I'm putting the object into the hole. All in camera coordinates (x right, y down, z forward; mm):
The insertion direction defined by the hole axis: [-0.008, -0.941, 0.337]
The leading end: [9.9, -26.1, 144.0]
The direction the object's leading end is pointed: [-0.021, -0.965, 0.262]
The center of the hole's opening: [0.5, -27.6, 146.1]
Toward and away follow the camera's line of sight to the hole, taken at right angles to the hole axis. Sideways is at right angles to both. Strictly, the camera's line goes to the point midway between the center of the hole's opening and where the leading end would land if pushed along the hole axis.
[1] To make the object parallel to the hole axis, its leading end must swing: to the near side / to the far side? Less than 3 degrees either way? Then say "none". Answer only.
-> Far side
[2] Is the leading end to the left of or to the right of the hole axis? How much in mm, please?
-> 9.5 mm right
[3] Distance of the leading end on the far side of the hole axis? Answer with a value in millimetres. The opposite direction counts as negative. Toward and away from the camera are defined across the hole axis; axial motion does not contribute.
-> -1.0
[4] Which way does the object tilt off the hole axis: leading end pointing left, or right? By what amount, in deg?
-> 0.5 degrees left
